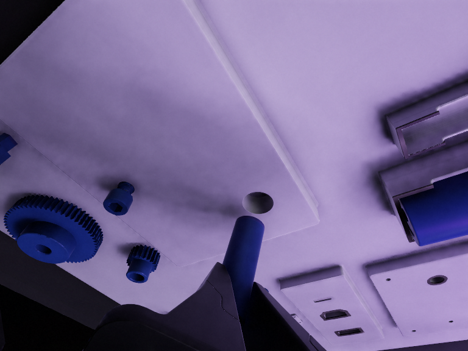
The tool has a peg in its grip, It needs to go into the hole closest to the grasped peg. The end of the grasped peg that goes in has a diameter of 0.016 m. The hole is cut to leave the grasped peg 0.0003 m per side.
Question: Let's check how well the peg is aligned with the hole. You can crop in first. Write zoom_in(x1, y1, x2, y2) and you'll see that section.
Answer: zoom_in(180, 170, 340, 330)
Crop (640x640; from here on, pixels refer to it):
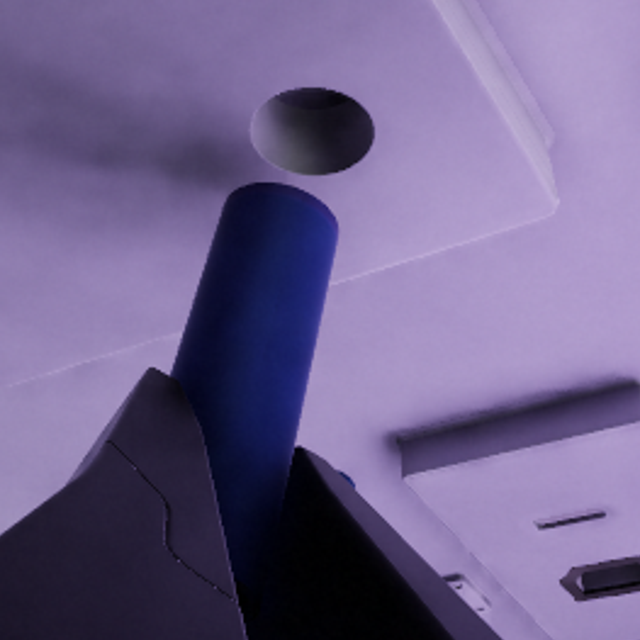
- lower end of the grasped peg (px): (281, 220)
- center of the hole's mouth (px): (311, 133)
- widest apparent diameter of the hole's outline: 122 px
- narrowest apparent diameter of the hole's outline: 87 px
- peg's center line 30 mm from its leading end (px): (227, 421)
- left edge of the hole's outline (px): (250, 131)
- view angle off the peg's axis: 52.0 deg
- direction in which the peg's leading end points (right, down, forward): [0.25, -0.64, 0.73]
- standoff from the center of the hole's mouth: 10.2 mm
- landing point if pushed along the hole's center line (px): (283, 164)
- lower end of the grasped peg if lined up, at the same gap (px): (311, 189)

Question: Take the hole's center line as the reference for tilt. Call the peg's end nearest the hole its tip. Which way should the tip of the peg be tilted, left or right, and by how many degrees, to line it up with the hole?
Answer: Left, 10.0 degrees

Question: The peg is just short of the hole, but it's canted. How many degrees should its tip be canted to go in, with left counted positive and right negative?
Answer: +10.0°

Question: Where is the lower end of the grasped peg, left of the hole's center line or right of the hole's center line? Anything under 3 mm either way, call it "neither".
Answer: left

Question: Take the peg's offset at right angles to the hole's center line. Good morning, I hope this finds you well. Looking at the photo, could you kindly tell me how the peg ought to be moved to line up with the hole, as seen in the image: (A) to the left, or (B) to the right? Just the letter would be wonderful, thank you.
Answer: B

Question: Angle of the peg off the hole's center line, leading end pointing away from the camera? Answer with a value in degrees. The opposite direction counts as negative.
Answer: -2.0

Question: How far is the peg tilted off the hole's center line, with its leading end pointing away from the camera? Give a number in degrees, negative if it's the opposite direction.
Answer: -2.0

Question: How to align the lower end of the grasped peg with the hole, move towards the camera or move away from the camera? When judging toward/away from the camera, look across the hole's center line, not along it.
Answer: towards

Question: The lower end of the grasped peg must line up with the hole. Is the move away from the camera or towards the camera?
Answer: towards
